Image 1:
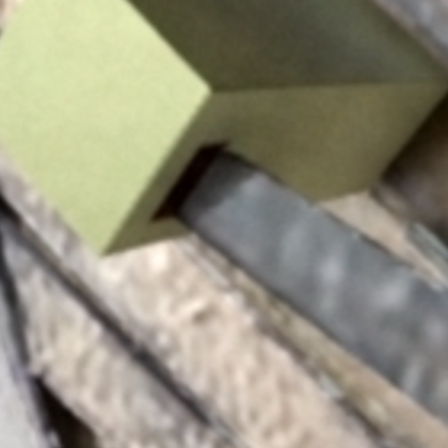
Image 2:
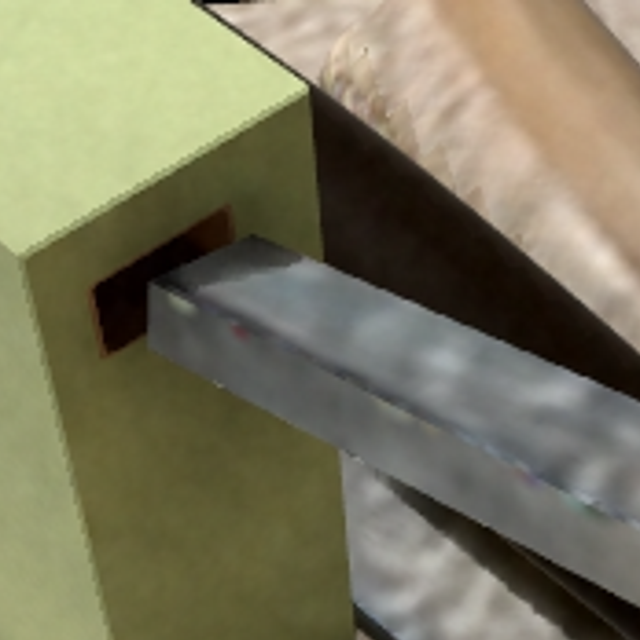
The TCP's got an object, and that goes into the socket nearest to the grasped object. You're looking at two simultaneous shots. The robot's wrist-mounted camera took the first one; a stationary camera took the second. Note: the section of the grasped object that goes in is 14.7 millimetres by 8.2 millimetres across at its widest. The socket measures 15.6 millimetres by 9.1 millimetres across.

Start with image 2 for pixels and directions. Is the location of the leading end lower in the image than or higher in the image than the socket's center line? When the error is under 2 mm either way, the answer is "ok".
ok
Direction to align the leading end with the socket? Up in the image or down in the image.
down
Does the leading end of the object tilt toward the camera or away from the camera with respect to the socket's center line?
toward
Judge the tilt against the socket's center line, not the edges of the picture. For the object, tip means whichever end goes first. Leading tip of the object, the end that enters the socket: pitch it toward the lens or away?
Away
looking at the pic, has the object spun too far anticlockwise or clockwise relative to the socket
clockwise
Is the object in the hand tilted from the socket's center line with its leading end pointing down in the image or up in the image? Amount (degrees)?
down, 11°
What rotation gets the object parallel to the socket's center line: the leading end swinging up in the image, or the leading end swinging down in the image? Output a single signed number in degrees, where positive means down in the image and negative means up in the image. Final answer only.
-11
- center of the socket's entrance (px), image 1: [189, 181]
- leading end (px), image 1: [205, 183]
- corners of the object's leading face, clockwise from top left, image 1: [215, 142], [237, 151], [195, 223], [171, 217]
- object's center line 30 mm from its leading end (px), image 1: [350, 285]
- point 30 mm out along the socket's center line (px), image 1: [316, 314]
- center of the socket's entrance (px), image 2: [166, 282]
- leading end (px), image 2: [195, 288]
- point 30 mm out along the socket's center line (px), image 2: [377, 454]
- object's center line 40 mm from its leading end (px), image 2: [550, 459]
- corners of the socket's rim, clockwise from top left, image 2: [92, 287], [226, 206], [235, 277], [106, 357]
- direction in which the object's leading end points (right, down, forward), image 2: [-0.81, -0.43, 0.41]
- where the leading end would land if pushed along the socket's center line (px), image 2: [180, 275]
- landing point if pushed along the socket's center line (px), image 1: [195, 174]
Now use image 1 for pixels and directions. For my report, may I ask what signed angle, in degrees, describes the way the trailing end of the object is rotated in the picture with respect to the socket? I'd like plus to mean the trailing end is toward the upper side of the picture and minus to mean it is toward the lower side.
+10°
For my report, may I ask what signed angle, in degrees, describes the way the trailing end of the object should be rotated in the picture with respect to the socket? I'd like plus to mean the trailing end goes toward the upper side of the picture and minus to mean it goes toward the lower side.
-10°
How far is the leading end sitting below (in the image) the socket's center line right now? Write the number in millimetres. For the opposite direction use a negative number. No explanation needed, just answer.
-2
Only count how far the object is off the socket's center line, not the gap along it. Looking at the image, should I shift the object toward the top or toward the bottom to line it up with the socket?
Shift it toward the bottom of the image.
